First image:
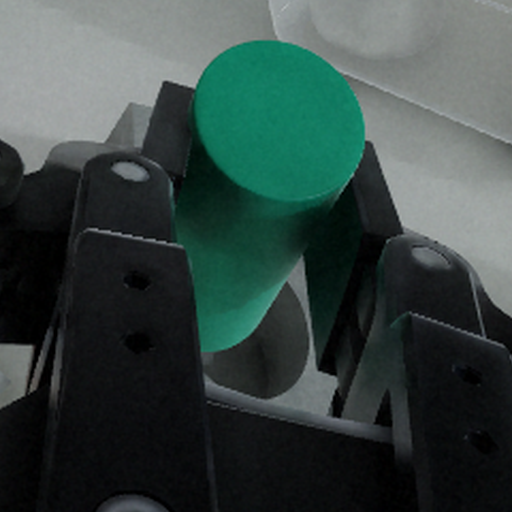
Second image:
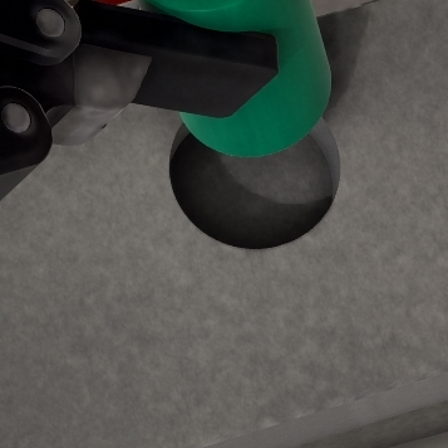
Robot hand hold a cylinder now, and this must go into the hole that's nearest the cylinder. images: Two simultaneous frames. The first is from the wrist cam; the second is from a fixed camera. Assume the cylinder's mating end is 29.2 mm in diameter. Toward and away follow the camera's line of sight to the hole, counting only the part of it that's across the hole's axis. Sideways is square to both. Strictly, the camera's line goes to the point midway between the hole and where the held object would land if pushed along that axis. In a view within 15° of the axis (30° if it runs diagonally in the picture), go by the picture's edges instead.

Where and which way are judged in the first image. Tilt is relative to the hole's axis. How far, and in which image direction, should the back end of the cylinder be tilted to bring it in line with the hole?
5° to the right
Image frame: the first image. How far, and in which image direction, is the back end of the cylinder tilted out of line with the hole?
5° to the left
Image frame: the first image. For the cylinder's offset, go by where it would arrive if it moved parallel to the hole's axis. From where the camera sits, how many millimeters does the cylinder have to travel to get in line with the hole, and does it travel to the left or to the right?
12 mm, to the right
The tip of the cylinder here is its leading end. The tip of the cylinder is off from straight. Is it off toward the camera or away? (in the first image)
away
